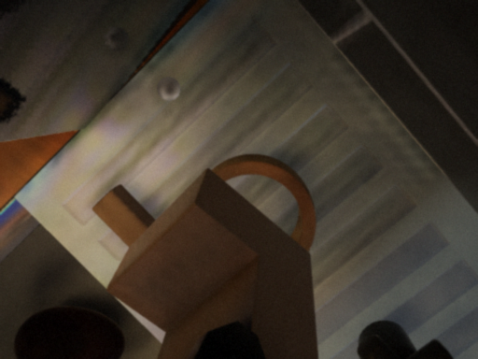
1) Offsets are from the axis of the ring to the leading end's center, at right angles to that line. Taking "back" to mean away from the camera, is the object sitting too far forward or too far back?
too far forward

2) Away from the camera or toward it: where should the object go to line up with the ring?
Away from it

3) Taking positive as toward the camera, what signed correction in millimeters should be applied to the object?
-5.1 mm

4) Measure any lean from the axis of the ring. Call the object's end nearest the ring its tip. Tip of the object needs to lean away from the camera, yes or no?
Yes

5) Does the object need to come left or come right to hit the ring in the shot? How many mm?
Right, 7.4 mm
